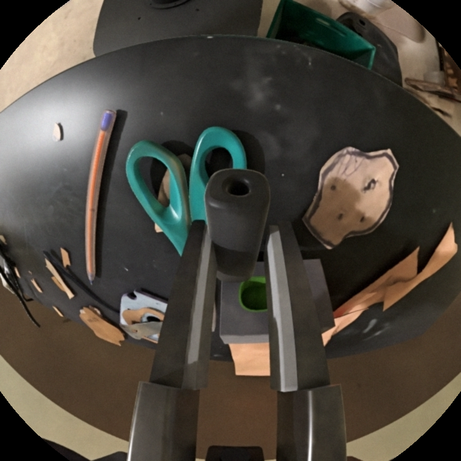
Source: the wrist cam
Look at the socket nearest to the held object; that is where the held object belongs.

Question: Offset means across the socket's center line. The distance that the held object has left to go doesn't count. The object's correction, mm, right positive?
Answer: 13 mm
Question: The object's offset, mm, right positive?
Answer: -13 mm
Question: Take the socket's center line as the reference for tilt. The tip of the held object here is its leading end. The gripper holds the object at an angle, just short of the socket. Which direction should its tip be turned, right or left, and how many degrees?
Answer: Right, 4.3 degrees
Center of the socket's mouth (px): [260, 293]
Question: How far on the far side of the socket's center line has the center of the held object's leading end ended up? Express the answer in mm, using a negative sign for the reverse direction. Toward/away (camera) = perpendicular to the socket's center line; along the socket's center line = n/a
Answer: 6
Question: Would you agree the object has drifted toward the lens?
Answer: No
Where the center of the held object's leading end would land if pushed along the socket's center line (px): [235, 281]
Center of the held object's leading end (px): [234, 266]
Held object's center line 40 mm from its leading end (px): [238, 207]
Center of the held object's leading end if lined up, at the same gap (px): [263, 279]
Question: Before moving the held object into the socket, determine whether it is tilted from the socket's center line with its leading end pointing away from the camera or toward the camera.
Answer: Away
